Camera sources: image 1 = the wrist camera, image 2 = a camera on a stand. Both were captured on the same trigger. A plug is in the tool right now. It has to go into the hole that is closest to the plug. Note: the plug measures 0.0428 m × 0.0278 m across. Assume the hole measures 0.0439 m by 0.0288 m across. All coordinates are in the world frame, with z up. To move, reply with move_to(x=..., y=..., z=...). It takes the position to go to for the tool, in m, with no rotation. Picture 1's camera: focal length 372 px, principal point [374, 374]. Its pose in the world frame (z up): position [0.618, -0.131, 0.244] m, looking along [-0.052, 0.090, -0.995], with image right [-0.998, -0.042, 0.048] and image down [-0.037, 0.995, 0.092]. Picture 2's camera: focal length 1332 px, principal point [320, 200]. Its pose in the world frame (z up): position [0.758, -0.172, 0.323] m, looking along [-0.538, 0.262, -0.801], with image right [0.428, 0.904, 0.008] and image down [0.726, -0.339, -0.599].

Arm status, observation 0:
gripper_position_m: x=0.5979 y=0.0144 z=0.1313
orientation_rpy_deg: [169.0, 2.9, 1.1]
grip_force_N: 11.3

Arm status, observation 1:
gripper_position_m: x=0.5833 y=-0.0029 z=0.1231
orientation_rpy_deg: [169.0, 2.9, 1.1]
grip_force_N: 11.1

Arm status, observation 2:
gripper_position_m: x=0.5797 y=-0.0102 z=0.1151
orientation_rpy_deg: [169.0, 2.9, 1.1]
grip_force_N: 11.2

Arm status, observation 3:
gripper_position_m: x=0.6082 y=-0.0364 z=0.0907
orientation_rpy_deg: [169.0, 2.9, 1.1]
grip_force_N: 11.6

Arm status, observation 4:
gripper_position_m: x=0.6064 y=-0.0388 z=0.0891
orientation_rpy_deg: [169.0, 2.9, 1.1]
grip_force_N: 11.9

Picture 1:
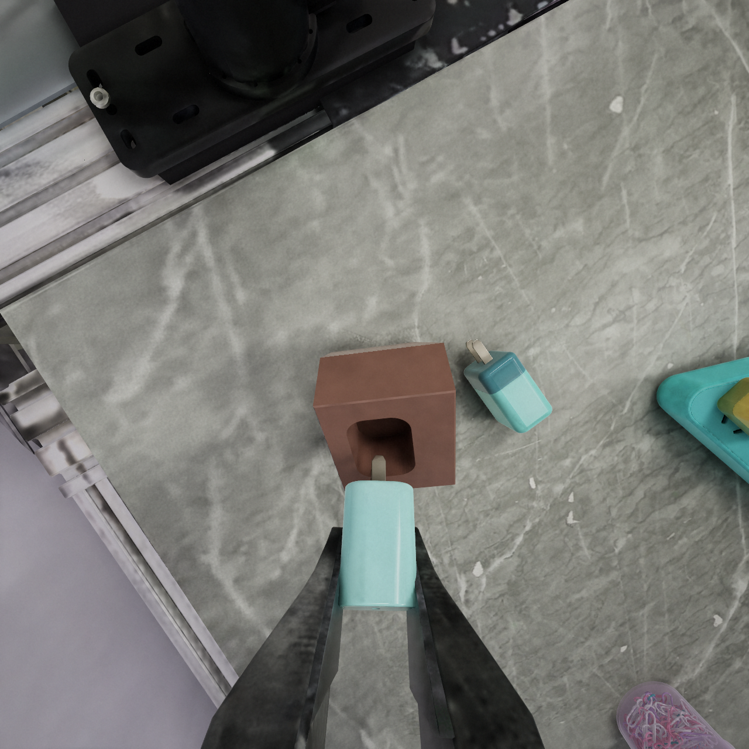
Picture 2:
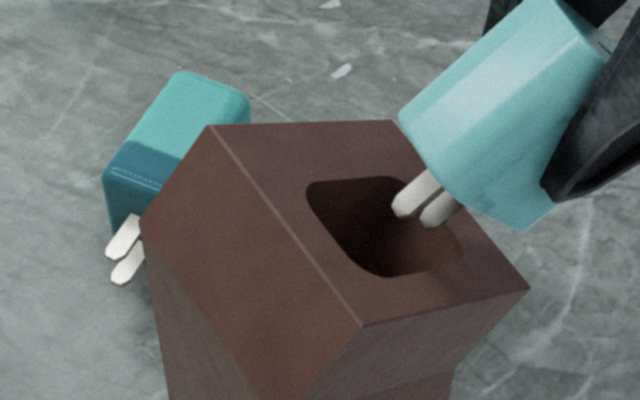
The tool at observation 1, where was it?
x=0.5833 y=-0.0029 z=0.1231
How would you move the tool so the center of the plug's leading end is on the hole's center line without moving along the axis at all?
move_to(x=0.6044, y=-0.0409, z=0.0907)
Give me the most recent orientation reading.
[169.0, 2.9, 1.1]
